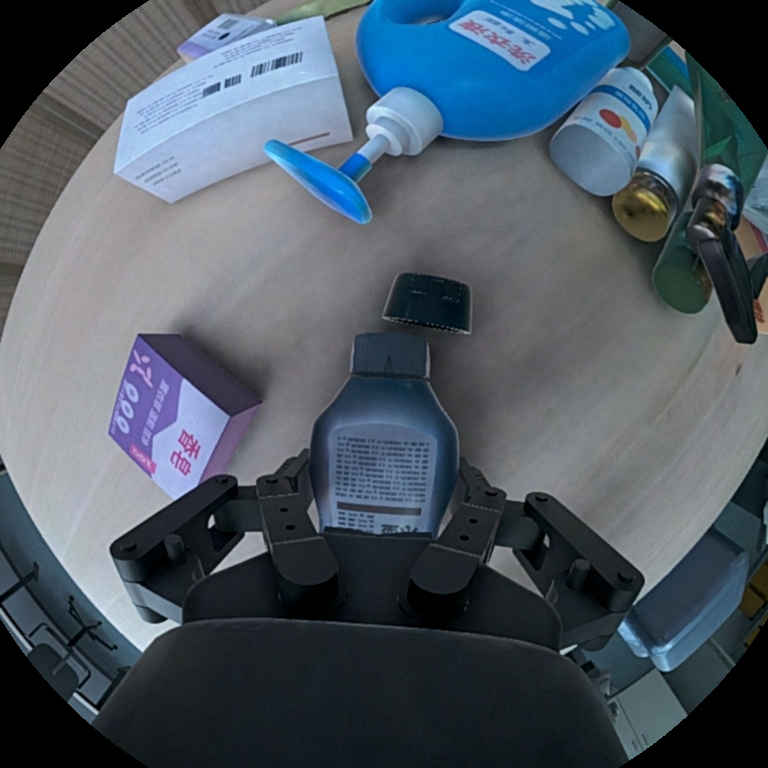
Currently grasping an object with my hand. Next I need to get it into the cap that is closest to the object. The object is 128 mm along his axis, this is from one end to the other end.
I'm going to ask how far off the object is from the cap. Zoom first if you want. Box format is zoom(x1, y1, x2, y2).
zoom(200, 290, 530, 620)
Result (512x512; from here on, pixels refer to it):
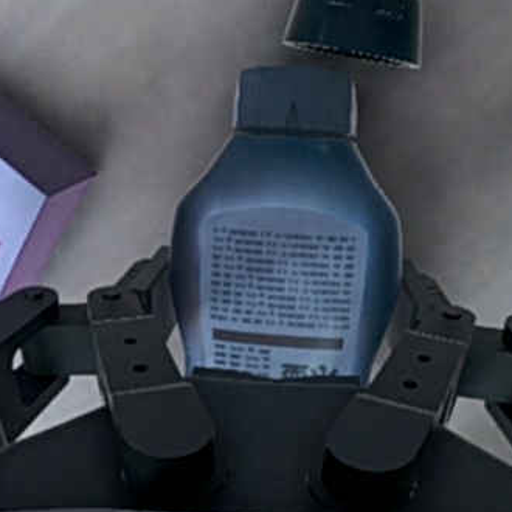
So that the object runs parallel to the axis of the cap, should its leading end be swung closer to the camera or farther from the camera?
Closer
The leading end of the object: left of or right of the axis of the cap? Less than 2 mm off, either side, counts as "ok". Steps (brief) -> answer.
Leading end at [297, 77], cap at [350, 54]
Gap along the axis ≈ 9.2 mm
Pushed straight in, it lands at [302, 46]
Its miss has a component of 48.9 px left
Scale that way ≈ 3.5 px/mm
Offset = 48.9 / 3.5 = 14.0 mm
Answer: Left
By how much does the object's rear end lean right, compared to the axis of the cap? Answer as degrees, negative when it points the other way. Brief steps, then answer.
Leading end at [297, 77]
50 mm back along its center line: [285, 251]
If it were straight, that would be at [269, 239]
The difference has a component of 19.4 px right
At about 3.36 px/mm, that's 19.4 / 3.36 = 5.8 mm
Its rear end leans asin(5.8 / 50) = 7° that way, so its leading end points left
Answer: 7
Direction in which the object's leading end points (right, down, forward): [0.06, -1.00, 0.05]
